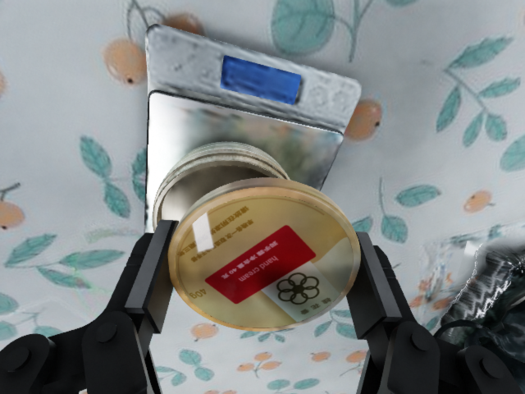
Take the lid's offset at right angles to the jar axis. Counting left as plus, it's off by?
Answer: -14.7 mm

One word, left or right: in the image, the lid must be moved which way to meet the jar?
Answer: left

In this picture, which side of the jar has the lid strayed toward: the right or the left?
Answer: It has strayed toward the right.

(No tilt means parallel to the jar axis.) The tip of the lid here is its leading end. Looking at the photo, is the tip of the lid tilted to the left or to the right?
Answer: To the right.

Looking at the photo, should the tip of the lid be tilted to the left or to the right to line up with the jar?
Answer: To the left.

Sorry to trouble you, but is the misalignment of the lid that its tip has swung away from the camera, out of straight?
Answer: Yes

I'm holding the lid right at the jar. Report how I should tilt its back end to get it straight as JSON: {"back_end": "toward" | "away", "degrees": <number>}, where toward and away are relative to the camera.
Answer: {"back_end": "away", "degrees": 4}

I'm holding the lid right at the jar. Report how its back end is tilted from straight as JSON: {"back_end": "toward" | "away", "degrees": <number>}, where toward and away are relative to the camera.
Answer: {"back_end": "toward", "degrees": 4}
